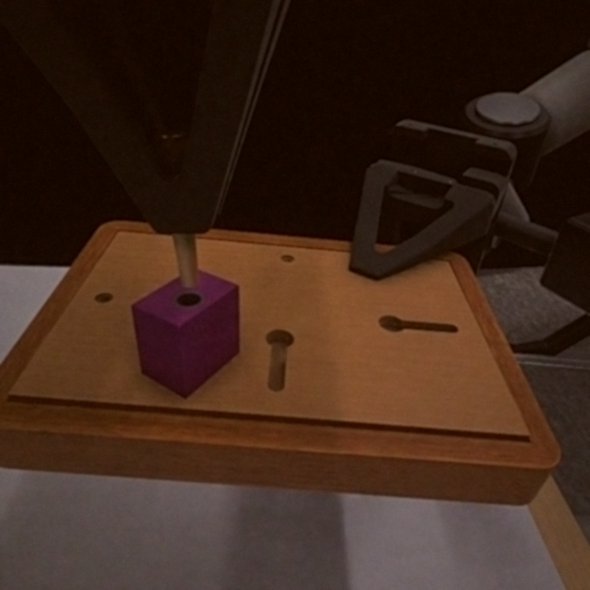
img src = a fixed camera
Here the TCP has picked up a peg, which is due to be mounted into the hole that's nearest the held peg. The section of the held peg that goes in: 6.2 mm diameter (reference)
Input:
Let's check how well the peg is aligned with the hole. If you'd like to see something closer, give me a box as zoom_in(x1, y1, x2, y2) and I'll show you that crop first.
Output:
zoom_in(150, 240, 250, 340)
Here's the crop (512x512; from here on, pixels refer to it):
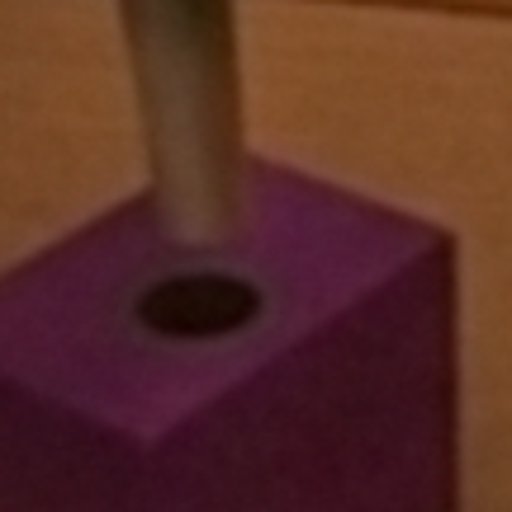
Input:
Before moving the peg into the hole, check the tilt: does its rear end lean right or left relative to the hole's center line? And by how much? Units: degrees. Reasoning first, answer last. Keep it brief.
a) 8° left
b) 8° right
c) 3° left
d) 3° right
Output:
Lower end at [206, 222]
10 mm back along its center line: [183, 55]
If it were straight, that would be at [194, 61]
The difference has a component of 10.2 px left
At about 19.43 px/mm, that's 10.2 / 19.43 = 0.5 mm
Its rear end leans asin(0.5 / 10) = 3° that way, so its lower end points right
Answer: c
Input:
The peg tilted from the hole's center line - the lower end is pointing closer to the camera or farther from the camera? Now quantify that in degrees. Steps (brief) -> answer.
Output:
If it were straight, the peg would be seen about 58° from end-on
It's seen about 64° from end-on
Its rear end leans 64 - 58 = 6° farther from the camera, so its lower end points closer to the camera
Answer: Closer, 6°
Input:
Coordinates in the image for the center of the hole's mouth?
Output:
[198, 305]
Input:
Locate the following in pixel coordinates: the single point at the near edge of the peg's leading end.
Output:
[208, 243]
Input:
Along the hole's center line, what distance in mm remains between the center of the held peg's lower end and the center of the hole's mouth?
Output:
5.5 mm
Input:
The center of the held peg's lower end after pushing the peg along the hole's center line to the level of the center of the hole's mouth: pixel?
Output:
[212, 305]
